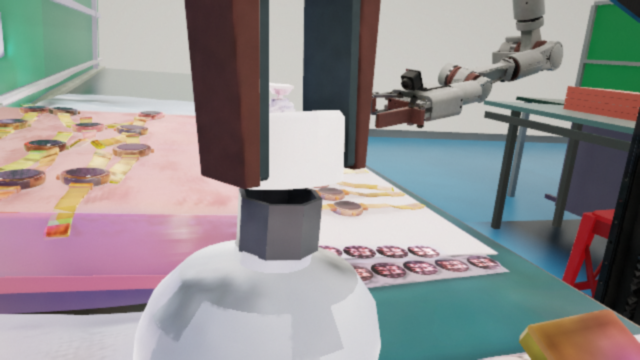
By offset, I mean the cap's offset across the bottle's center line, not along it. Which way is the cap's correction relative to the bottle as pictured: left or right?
Left
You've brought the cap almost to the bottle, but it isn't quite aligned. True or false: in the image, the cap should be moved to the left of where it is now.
True
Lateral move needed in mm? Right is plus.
-3.2 mm
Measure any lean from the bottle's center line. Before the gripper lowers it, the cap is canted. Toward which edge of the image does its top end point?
Left
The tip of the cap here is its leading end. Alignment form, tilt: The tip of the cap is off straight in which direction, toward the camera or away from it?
The tip is off straight by 8° toward the camera.
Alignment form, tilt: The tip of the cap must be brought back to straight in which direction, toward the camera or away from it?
The tip must be brought back 8° away from the camera.
